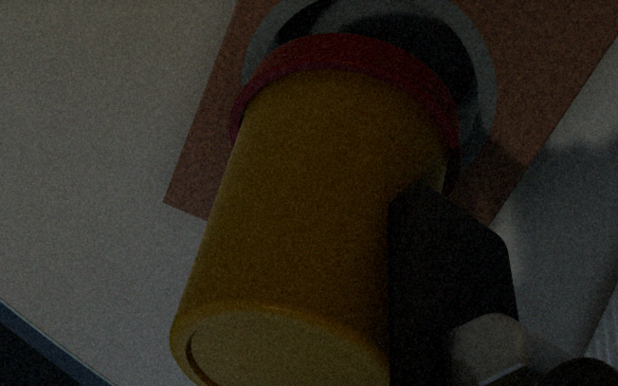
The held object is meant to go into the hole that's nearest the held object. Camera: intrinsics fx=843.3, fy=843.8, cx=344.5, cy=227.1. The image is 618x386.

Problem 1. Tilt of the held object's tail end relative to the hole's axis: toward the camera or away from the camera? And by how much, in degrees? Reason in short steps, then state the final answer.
Leading end at (352, 118)
50 mm back along its center line: (292, 335)
If it were straight, that would be at (315, 275)
The difference has a component of 73.0 px away from the camera
At about 5.03 px/mm, that's 73.0 / 5.03 = 14.5 mm
Its tail end leans asin(14.5 / 50) = 17° that way, so its leading end points toward the camera
Answer: 17° away
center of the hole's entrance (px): (367, 98)
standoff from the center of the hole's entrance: 10.4 mm
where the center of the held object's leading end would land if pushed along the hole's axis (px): (357, 95)
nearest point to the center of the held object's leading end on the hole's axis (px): (362, 122)
